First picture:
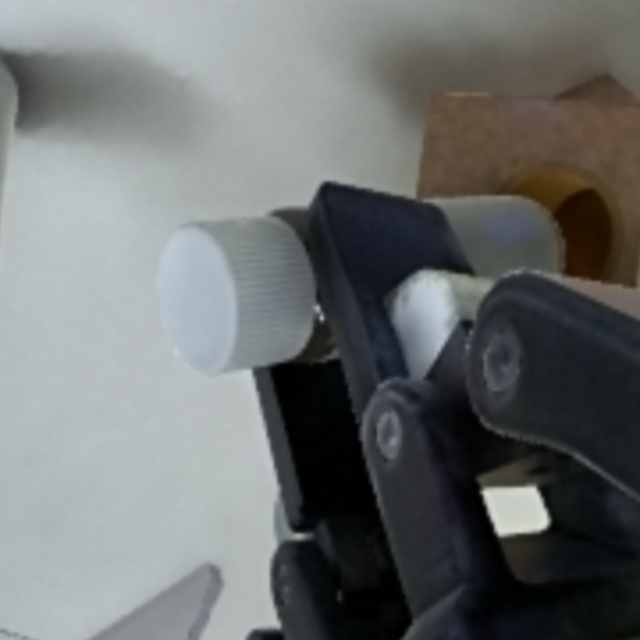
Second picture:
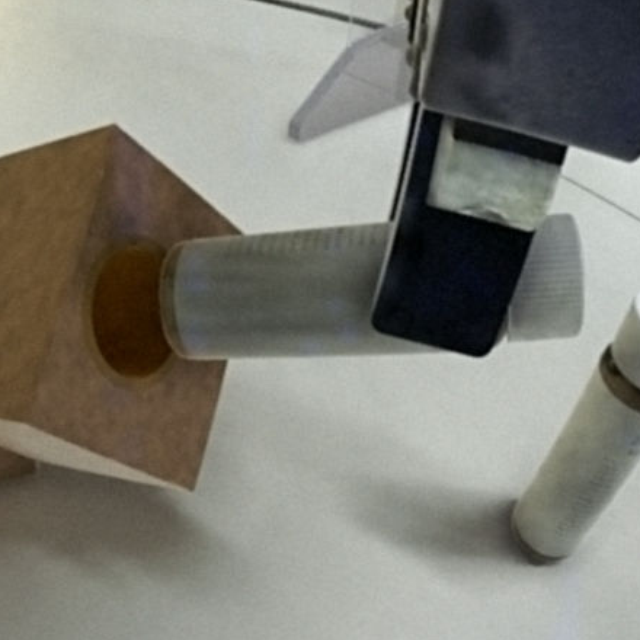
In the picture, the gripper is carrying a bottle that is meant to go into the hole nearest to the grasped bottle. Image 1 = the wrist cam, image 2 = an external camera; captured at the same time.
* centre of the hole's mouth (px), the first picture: (552, 234)
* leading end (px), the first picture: (520, 252)
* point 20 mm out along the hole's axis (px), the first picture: (520, 231)
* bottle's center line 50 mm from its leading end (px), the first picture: (341, 278)
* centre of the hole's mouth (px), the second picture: (138, 312)
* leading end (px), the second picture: (180, 300)
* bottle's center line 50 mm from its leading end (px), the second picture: (430, 285)
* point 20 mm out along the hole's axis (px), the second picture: (218, 310)
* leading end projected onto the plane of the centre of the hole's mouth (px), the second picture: (157, 301)
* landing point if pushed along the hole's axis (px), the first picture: (530, 252)
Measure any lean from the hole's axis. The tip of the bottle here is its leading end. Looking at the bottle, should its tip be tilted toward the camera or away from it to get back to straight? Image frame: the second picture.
away
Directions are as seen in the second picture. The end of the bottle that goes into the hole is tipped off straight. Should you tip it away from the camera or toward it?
away
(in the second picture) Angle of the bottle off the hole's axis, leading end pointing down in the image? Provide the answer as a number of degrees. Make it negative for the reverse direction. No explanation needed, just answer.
1
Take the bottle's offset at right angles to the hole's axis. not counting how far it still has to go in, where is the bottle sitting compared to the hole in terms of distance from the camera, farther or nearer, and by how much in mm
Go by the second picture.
farther, 5.9 mm
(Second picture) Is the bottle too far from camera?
Yes
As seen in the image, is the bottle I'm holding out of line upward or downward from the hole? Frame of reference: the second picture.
upward
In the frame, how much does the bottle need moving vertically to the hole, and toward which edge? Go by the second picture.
2.3 mm, toward the bottom edge
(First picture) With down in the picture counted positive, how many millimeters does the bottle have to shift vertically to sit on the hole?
-4.1 mm
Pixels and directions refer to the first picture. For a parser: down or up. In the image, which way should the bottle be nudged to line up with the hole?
up
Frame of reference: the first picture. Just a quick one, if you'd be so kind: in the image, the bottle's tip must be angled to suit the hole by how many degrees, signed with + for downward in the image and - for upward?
+6°
